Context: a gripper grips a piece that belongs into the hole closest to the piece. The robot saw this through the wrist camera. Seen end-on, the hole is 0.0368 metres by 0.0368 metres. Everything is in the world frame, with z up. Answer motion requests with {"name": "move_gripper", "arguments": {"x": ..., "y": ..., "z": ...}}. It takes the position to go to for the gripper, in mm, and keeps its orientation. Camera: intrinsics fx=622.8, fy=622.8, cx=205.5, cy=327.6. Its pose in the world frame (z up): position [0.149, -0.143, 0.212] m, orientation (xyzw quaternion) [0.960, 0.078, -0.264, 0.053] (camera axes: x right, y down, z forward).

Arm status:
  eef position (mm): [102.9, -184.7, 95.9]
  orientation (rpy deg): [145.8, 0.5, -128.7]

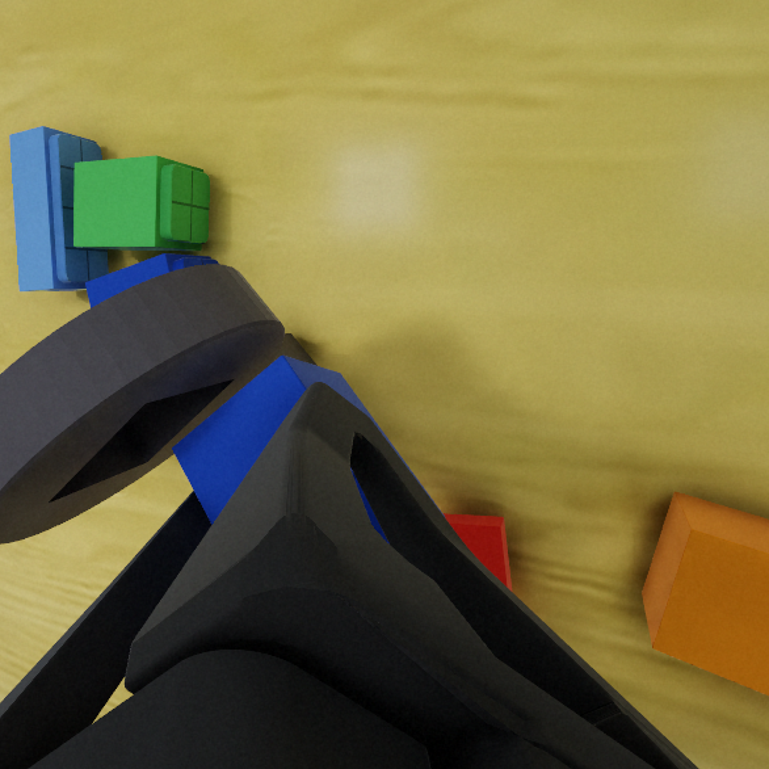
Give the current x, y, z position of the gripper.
[102.9, -184.7, 95.9]
